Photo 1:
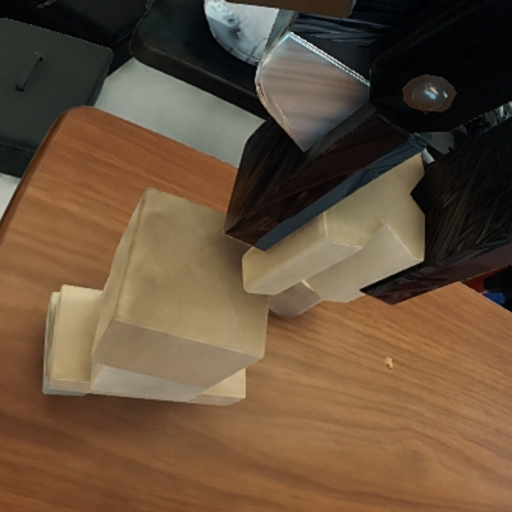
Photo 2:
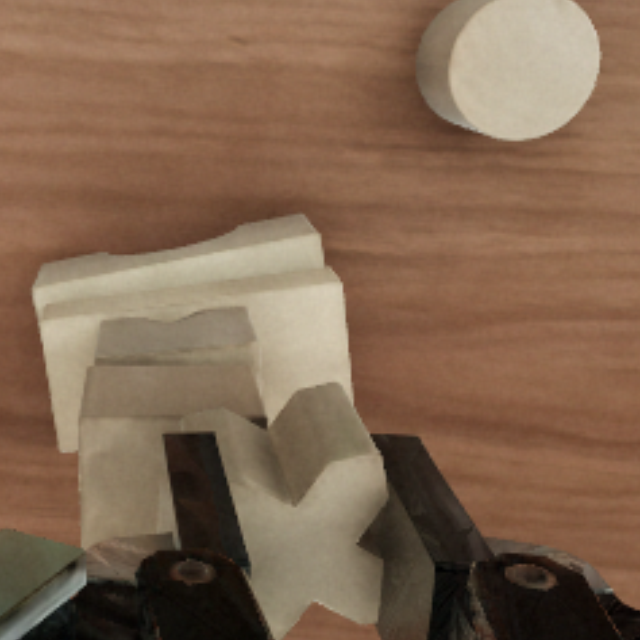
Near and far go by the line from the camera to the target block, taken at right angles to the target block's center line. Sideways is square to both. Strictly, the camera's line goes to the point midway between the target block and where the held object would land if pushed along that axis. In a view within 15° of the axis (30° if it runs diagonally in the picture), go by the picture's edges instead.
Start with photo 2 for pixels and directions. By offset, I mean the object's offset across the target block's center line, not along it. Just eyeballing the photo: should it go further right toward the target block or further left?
It should go further left.
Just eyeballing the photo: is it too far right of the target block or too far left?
It's too far right.
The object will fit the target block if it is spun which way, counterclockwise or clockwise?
clockwise
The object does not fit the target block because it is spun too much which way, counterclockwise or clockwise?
counterclockwise
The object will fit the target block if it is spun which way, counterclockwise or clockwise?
clockwise
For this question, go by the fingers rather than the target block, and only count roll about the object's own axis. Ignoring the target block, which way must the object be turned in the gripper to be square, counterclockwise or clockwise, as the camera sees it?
It must be turned clockwise in the gripper.
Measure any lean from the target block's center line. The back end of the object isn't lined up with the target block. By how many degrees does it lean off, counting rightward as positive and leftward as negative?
+2.1°
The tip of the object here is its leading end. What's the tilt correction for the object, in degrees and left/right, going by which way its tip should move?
2.1° right
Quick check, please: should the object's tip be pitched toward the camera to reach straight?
No
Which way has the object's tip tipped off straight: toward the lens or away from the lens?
Toward the lens, by 4.8°.
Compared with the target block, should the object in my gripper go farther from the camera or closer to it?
It should go farther from the camera.
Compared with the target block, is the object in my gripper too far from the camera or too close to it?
It's too close to the camera.
